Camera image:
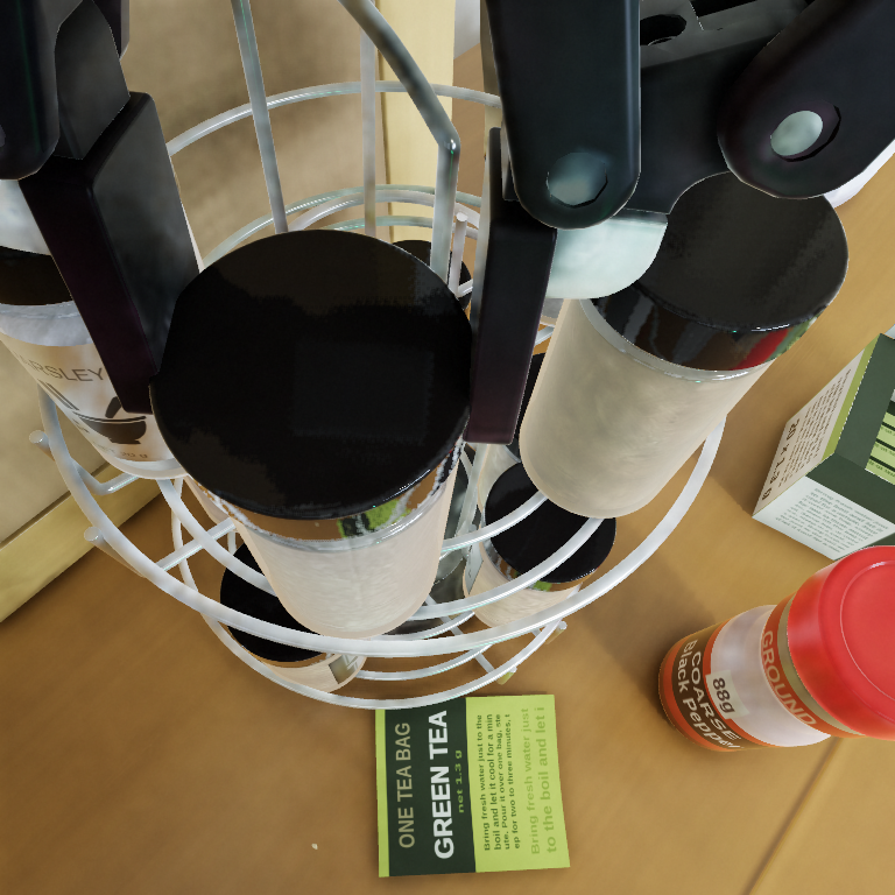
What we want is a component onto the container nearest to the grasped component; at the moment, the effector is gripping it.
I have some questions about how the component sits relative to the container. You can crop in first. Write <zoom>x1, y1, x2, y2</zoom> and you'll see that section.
<zoom>0, 180, 540, 720</zoom>
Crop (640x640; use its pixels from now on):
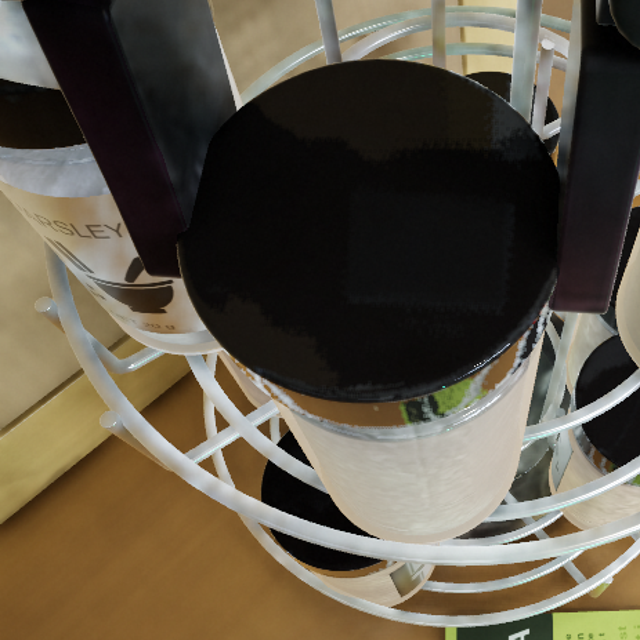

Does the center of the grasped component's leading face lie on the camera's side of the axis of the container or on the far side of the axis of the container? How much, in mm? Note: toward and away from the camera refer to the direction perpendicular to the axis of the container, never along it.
camera's side, 0.8 mm

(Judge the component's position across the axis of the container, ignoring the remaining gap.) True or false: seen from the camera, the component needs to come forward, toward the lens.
False

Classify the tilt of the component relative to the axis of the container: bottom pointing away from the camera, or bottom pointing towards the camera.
away

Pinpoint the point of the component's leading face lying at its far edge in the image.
(362, 115)

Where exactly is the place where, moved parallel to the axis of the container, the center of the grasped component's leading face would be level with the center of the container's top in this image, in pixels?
(392, 295)

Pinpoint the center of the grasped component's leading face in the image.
(386, 259)

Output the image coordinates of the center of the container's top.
(395, 290)

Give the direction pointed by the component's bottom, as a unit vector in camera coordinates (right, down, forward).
[-0.05, 0.37, 0.93]

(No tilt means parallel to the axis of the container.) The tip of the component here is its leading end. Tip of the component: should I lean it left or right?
Left.

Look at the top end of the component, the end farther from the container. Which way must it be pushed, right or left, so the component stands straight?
Right

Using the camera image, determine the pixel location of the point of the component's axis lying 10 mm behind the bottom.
(376, 223)
